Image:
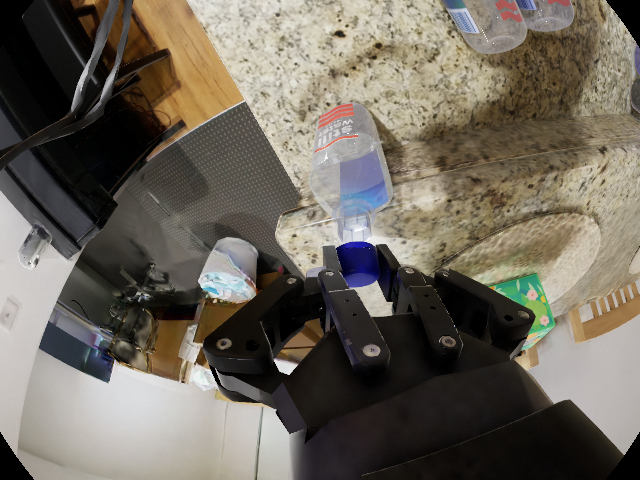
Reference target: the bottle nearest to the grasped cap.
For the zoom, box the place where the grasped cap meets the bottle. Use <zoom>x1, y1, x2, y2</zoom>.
<zoom>290, 180, 400, 290</zoom>
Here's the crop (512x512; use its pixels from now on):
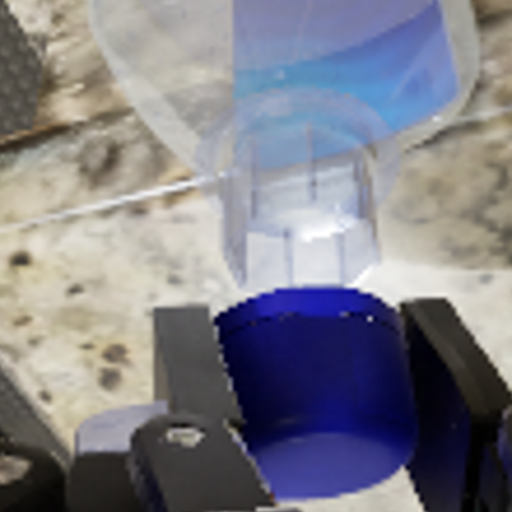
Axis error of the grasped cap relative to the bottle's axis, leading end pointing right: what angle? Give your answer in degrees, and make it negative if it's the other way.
-3.5
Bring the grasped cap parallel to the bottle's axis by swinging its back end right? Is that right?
No
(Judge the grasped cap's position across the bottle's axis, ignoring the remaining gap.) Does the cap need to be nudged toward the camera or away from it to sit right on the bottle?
Toward it
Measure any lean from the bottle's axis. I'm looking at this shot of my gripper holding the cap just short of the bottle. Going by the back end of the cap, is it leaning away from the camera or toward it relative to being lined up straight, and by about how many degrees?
Away from the camera, 9.3°
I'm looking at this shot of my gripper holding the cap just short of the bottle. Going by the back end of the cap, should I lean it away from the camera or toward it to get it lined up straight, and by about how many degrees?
Toward the camera, 9.3°
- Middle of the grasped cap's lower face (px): [301, 337]
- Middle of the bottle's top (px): [301, 257]
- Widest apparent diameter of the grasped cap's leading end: 204 px
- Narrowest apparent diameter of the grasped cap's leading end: 97 px
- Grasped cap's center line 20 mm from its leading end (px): [315, 466]
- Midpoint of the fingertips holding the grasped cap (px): [297, 372]
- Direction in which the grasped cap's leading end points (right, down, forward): [-0.03, -0.85, 0.52]
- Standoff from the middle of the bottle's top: 12.7 mm
